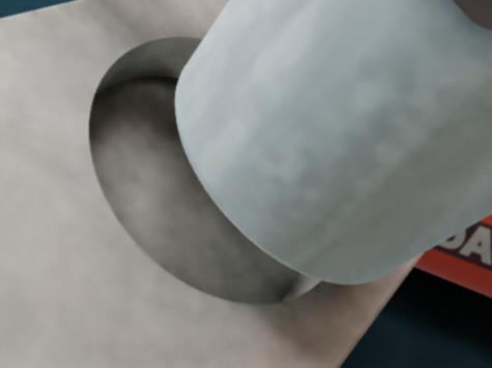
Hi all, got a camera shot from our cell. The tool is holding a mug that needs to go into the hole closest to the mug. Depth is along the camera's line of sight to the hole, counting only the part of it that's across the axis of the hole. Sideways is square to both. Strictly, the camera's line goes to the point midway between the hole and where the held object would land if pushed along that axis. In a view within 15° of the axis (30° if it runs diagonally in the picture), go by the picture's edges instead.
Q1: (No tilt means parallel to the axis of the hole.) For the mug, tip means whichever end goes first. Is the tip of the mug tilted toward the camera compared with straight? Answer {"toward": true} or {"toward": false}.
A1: {"toward": true}

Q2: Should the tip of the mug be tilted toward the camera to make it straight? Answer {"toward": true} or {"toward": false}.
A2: {"toward": false}

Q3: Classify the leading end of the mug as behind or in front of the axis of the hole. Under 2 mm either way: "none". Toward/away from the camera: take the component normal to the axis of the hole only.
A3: Behind

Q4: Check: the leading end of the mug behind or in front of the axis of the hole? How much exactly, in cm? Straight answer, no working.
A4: 0.56 cm behind

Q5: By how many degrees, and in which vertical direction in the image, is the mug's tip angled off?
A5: 3.3° down

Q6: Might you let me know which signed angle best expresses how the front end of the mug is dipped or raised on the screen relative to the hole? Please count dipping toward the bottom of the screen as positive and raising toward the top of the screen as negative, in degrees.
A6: +3.3°
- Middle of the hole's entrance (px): [234, 157]
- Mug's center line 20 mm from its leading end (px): [352, 105]
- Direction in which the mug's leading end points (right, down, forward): [-0.63, 0.61, 0.48]
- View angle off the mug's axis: 58.0 deg
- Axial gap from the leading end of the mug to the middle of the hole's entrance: 0.76 cm
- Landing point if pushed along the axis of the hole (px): [273, 176]
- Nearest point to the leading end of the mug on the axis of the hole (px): [253, 141]
